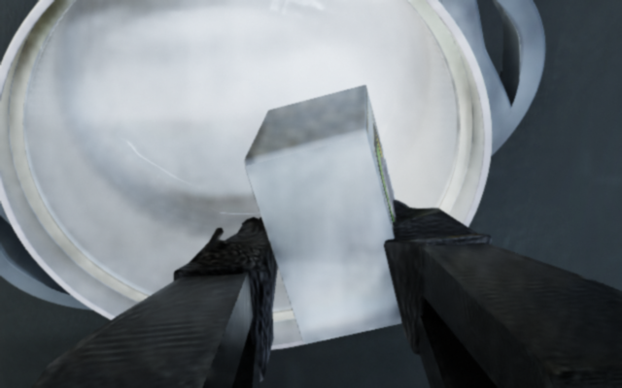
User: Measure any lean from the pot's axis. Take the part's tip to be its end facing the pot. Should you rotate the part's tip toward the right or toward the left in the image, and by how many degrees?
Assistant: Toward the left, 8°

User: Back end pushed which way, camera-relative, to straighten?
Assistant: Away from the camera.

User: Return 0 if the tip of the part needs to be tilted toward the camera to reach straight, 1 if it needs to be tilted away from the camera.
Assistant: 0

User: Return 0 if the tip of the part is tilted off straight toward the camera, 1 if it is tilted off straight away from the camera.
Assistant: 1

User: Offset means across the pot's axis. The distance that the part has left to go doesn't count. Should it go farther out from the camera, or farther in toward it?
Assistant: Farther out from the camera, 2.2 mm.

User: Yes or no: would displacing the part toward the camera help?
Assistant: No

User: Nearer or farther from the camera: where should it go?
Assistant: farther

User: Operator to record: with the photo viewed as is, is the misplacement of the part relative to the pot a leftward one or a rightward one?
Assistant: Rightward

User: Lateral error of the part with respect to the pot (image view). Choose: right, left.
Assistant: Right

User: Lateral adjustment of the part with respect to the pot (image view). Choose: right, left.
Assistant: Left

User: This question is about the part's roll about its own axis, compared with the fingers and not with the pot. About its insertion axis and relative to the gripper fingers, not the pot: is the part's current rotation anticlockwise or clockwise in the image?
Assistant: anticlockwise

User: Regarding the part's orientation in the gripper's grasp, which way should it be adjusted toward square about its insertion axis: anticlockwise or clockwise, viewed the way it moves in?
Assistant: Clockwise
